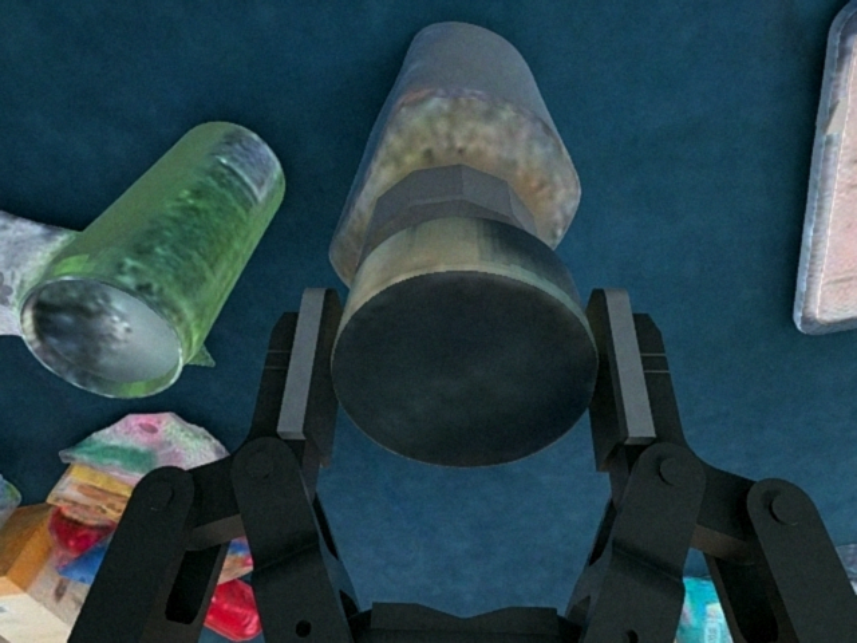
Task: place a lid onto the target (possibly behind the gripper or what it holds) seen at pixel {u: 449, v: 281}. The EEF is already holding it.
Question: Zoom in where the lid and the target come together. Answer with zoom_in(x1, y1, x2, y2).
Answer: zoom_in(260, 0, 690, 430)
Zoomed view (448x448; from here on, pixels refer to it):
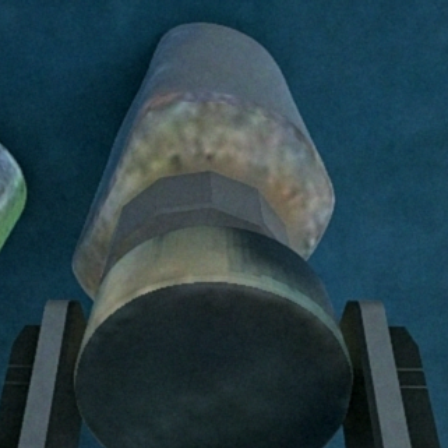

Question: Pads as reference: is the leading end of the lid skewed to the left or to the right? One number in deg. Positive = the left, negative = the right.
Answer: 0

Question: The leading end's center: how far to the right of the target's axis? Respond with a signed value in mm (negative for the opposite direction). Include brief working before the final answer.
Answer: Leading end at (210, 334), target at (197, 293)
Gap along the axis ≈ 19.5 mm
Pushed straight on, it lands at (209, 292)
Its miss has a component of 12.3 px to the right
Scale that way ≈ 3.58 px/mm
Offset = 12.3 / 3.58 = 3.4 mm
Final answer: 3.4

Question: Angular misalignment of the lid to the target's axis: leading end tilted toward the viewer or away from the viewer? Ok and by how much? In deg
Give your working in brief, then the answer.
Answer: Leading end at (210, 334)
20 mm back along its center line: (211, 386)
If it were straight, that would be at (211, 388)
The difference has a component of 1.3 px toward the viewer
At about 3.27 px/mm, that's 1.3 / 3.27 = 0.4 mm
Its back end leans asin(0.4 / 20) = 1° that way, so its leading end points away from the viewer
Final answer: Away, 1°

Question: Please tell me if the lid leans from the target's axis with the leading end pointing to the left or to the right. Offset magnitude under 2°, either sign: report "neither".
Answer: neither

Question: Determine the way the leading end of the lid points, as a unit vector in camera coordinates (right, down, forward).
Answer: [0.04, -0.59, 0.80]

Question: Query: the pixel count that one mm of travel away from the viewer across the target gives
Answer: 3.0

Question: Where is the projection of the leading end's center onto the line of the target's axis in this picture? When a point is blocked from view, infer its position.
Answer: (197, 335)
